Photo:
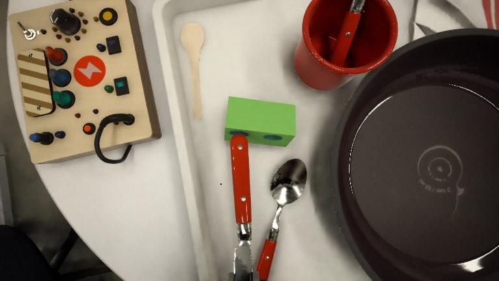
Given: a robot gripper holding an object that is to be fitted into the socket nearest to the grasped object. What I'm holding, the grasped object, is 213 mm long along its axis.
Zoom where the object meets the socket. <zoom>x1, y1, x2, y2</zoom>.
<zoom>180, 100, 280, 200</zoom>
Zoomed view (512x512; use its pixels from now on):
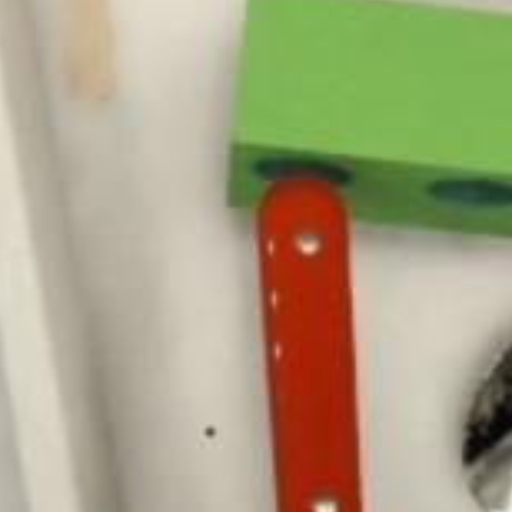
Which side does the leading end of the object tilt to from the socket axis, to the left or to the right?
Left
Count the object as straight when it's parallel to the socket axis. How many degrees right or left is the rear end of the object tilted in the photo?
8° right.
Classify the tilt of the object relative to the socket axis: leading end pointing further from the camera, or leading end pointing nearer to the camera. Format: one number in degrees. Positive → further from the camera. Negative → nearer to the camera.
1
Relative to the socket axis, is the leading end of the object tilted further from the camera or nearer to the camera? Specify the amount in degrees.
Further, 1°
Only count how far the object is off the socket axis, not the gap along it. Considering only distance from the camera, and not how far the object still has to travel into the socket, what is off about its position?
It is too close to the camera
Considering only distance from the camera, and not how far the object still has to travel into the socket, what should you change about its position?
Move it farther from the camera
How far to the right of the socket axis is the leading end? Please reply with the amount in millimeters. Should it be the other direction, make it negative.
-0.7
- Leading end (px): (298, 176)
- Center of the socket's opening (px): (302, 173)
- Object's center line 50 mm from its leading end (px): (313, 417)
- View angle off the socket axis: 66°
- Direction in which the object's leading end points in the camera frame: [-0.07, -0.92, 0.39]
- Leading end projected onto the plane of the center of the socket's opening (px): (300, 165)
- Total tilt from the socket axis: 8°
